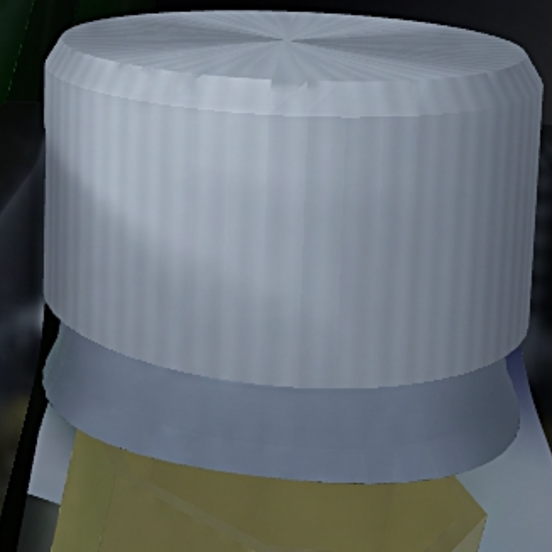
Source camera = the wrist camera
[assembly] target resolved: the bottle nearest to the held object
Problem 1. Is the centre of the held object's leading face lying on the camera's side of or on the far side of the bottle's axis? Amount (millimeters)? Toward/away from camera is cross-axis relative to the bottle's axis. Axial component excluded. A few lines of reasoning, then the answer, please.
Bottom at (274, 370), bottle at (278, 452)
Gap along the axis ≈ 5.4 mm
Pushed straight on, it lands at (259, 433)
Its miss has a component of 12.6 px away from the camera
Scale that way ≈ 5.5 px/mm
Offset = 12.6 / 5.5 = 2.3 mm
=> 2.3 mm to the far side
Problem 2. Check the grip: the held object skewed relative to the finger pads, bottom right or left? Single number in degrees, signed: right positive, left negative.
+1
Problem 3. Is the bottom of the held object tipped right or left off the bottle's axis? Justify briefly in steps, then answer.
Bottom at (274, 370)
20 mm back along its center line: (283, 122)
If it were straight, that would be at (332, 128)
The difference has a component of 49.2 px left
At about 13.4 px/mm, that's 49.2 / 13.4 = 3.7 mm
Its top leans asin(3.7 / 20) = 11° that way, so its bottom points right
=> Right
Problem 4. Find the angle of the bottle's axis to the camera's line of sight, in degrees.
65
